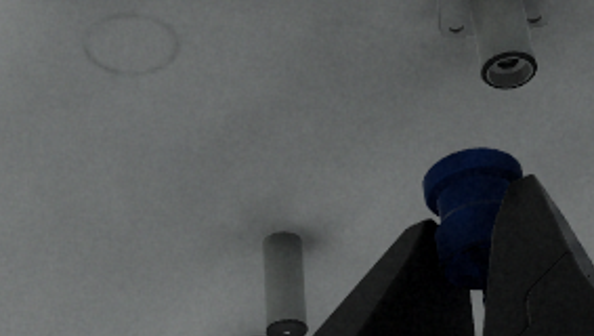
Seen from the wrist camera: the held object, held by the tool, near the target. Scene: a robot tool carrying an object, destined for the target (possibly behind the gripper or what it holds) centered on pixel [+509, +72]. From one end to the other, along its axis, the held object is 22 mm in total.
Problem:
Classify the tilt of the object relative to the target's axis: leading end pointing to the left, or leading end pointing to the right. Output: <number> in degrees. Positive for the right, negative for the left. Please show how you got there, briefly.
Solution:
Leading end at (471, 175)
10 mm back along its center line: (483, 234)
If it were straight, that would be at (481, 234)
The difference has a component of 1.6 px to the right
At about 7.22 px/mm, that's 1.6 / 7.22 = 0.2 mm
Its tail end leans asin(0.2 / 10) = 1° that way, so its leading end points to the left
So: -1
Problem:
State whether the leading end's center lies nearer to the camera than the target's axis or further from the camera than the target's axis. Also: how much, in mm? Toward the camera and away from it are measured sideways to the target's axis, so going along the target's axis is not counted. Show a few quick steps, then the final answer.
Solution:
Leading end at (471, 175), target at (509, 72)
Gap along the axis ≈ 14.5 mm
Pushed straight on, it lands at (458, 96)
Its miss has a component of 14.5 px further from the camera
Scale that way ≈ 4.15 px/mm
Offset = 14.5 / 4.15 = 3.5 mm
So: Further, 3.5 mm
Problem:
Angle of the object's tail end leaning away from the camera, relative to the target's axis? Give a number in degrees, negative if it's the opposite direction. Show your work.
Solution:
If it were straight, the object would be seen about 55° from end-on
It's seen about 56° from end-on
Its tail end leans 56 - 55 = 1° further from the camera, so its leading end points nearer to the camera
So: +1
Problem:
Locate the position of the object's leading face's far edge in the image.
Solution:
(477, 202)
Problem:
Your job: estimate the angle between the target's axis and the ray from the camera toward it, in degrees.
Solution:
52°
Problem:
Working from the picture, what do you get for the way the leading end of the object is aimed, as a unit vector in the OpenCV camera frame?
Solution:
[-0.14, -0.76, 0.64]
